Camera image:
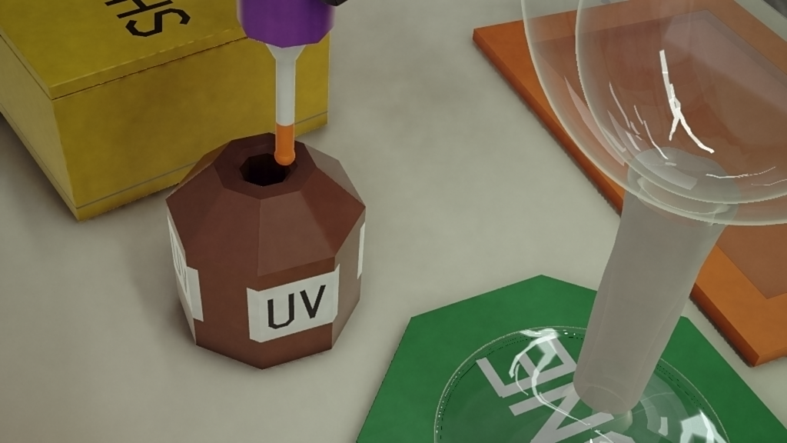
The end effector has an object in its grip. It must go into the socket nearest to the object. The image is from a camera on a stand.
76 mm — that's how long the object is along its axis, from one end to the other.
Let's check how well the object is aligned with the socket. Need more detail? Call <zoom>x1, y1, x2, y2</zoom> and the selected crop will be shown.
<zoom>170, 40, 380, 250</zoom>
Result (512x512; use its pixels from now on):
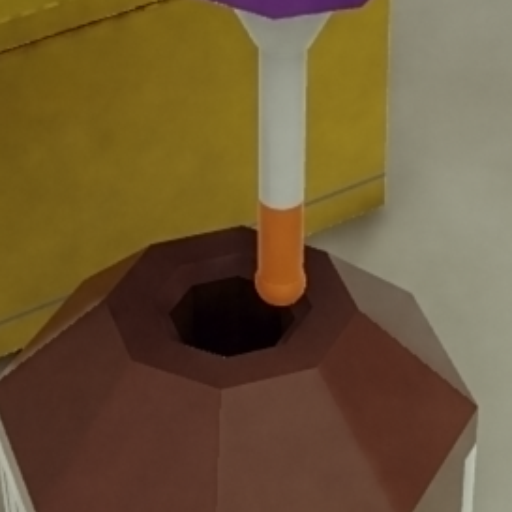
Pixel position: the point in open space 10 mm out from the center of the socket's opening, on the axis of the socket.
[228, 220]
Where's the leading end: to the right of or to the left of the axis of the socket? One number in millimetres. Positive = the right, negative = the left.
+4.5
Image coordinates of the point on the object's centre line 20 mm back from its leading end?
[282, 120]
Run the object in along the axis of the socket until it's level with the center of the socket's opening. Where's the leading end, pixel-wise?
[280, 324]
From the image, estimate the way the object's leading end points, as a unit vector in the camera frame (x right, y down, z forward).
[-0.09, 0.73, 0.67]
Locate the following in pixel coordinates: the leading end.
[280, 300]
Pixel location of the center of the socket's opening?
[231, 304]
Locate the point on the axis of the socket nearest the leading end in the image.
[231, 280]
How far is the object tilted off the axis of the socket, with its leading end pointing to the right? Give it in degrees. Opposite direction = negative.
-1
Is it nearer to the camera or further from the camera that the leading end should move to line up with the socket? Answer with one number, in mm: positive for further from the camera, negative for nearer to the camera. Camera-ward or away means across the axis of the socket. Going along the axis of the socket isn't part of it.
+3.0
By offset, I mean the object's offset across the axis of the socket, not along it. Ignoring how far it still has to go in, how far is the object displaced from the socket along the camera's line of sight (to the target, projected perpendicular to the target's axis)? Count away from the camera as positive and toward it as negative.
-3.0 mm
